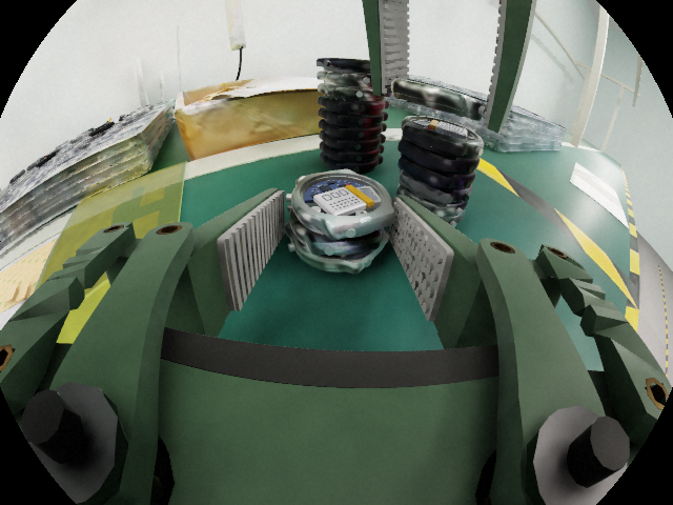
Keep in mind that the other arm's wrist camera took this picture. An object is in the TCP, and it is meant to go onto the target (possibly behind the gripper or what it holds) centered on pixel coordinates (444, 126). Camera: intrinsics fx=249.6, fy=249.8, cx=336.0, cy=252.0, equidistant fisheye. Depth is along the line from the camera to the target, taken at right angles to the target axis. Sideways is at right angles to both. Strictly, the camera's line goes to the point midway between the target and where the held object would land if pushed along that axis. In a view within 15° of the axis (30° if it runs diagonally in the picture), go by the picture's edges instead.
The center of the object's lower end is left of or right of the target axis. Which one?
left
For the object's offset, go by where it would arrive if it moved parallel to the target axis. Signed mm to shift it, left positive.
-6 mm
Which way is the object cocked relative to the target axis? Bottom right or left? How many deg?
1 degree left
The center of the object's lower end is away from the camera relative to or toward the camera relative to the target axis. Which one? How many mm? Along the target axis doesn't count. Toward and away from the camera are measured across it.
Can't tell exactly from this view: somewhere between 15 mm toward and 2 mm toward. I'd look again from closer, or from another side.
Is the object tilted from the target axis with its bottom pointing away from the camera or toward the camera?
toward
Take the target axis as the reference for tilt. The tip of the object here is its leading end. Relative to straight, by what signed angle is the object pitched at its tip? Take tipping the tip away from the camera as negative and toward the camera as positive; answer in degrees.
+4°
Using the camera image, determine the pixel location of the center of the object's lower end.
(436, 107)
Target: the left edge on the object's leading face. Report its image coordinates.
(392, 96)
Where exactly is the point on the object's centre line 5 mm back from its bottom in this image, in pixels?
(438, 97)
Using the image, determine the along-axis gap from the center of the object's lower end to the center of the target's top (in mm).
11
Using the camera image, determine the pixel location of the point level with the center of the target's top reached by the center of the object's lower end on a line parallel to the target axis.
(432, 128)
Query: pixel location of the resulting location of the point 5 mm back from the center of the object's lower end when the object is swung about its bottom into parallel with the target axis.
(438, 97)
